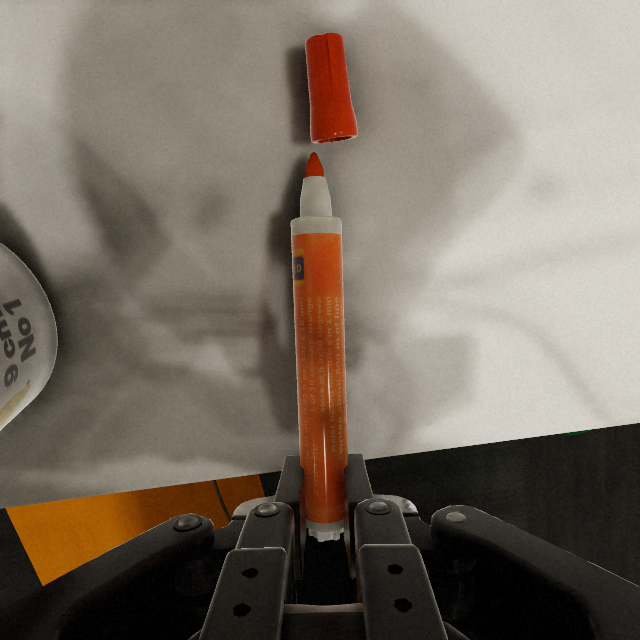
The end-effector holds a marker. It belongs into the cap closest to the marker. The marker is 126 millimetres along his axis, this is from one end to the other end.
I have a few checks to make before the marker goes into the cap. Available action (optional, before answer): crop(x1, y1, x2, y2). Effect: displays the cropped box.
crop(260, 120, 390, 250)
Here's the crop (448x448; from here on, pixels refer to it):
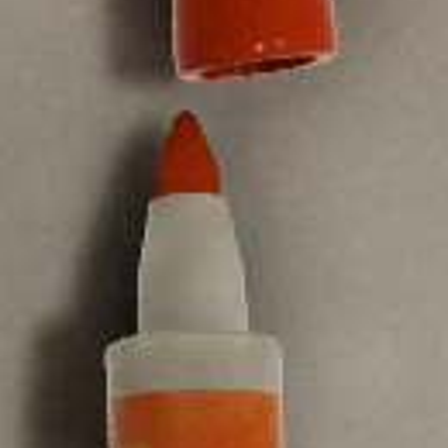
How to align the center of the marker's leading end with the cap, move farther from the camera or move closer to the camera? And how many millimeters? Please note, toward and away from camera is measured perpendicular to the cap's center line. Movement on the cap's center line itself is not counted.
Hard to tell from this view: probably between 9.0 mm closer and 3.0 mm farther. I'd look again from closer, or from another side.
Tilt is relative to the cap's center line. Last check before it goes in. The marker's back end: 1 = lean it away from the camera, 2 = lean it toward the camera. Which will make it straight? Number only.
1
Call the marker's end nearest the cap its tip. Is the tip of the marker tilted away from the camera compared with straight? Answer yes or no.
yes
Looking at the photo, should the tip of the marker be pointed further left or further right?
It should be pointed further left.
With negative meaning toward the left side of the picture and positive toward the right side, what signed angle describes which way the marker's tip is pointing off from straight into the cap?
+5°
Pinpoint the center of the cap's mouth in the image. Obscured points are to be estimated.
(257, 67)
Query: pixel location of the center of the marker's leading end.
(185, 109)
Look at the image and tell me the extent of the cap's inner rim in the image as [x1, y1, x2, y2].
[196, 56, 318, 77]
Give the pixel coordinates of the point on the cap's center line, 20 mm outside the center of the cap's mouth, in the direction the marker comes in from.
(281, 293)
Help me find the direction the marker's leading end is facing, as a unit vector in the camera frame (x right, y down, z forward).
[-0.03, -1.00, -0.05]
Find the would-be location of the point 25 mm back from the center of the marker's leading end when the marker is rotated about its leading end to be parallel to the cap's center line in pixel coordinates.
(218, 380)
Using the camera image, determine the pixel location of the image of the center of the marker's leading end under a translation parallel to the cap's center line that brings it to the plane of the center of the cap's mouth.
(181, 80)
